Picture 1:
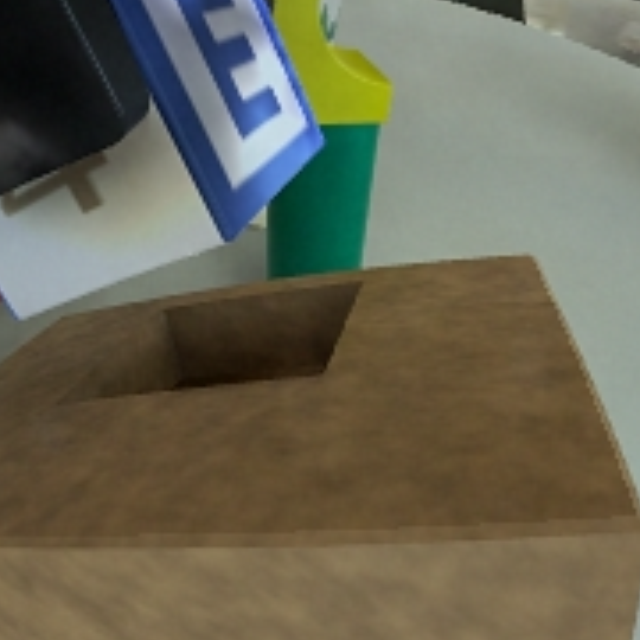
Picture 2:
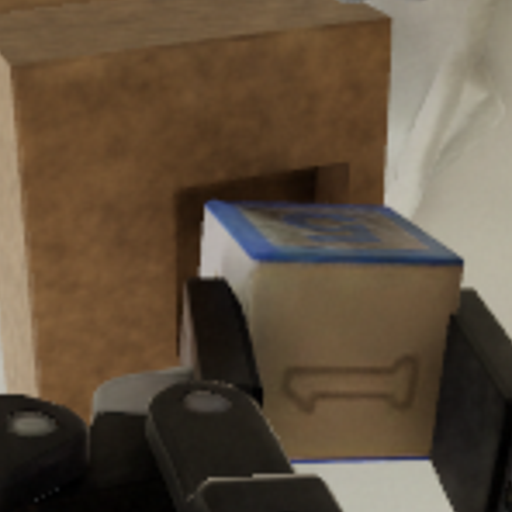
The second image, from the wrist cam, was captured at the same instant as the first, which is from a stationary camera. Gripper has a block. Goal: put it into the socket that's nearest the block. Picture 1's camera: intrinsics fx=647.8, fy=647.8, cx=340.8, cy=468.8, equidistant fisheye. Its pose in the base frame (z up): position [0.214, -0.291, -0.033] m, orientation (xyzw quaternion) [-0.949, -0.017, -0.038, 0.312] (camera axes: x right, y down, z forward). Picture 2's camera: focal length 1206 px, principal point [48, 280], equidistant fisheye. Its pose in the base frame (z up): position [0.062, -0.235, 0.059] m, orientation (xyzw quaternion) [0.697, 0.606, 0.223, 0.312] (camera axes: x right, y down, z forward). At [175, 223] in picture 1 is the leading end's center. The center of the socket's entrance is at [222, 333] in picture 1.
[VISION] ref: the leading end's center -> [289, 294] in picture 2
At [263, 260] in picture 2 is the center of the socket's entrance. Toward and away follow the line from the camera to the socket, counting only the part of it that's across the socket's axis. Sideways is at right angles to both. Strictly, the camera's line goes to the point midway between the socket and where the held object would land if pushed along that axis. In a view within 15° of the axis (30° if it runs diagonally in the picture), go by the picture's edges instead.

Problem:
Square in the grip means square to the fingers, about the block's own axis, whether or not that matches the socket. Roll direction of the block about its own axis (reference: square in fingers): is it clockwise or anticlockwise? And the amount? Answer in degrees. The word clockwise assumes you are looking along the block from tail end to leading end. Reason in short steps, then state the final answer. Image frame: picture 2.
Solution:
Across its leading end, its midline runs from [279, 383] to [299, 201]
Square in the fingers, that would run from [281, 383] to [298, 201]
So it's rolled about 1° clockwise
=> 1° clockwise

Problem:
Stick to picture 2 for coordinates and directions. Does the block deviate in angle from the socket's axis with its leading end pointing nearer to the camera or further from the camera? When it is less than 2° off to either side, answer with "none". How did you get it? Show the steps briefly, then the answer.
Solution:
If it were straight, the block would be seen about 38° from end-on
It's seen about 24° from end-on
Its tail end leans 38 - 24 = 14° nearer to the camera, so its leading end points further from the camera
=> further

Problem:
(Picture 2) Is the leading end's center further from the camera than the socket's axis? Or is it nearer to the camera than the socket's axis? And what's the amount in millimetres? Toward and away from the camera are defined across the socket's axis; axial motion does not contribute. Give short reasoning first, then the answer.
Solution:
Picture 2: leading end at [289, 294], socket at [263, 260]
Picture 1: leading end at [175, 223], socket at [222, 333]
Let g be the gap along the axis, d the offset away from picture 2's camera, and s the offset to the right in picture 2
s ≈ -0.6 mm
In picture 2 it looks 6.7 mm out along the axis: 0.59 g + 0.81 d = 6.7
In picture 1 it looks 13.7 mm out along the axis: 0.95 g + 0.08 d + 0.29 s = 13.7
Solving: g = 14.8 mm, d = -2.5 mm
=> 2.5 mm nearer

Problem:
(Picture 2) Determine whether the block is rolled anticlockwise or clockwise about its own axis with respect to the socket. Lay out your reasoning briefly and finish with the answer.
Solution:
Across its leading end, its midline runs from [279, 383] to [299, 201]
Matched to the socket, that would run from [292, 382] to [286, 202]
So it's rolled about 8° clockwise
=> clockwise
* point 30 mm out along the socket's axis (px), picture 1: [165, 92]
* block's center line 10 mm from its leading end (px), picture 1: [135, 147]
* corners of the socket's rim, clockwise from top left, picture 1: [53, 405], [160, 309], [364, 281], [323, 375]
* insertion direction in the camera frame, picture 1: [0.16, 0.84, 0.52]
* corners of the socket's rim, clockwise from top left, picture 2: [174, 189], [349, 160], [341, 324], [177, 358]
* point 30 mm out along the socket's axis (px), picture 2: [345, 347]
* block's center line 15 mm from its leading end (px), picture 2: [318, 326]
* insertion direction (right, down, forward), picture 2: [-0.26, -0.44, 0.86]
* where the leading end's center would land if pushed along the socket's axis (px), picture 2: [252, 254]
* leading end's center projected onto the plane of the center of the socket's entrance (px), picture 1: [205, 341]

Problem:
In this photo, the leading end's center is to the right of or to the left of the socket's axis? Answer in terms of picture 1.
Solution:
left
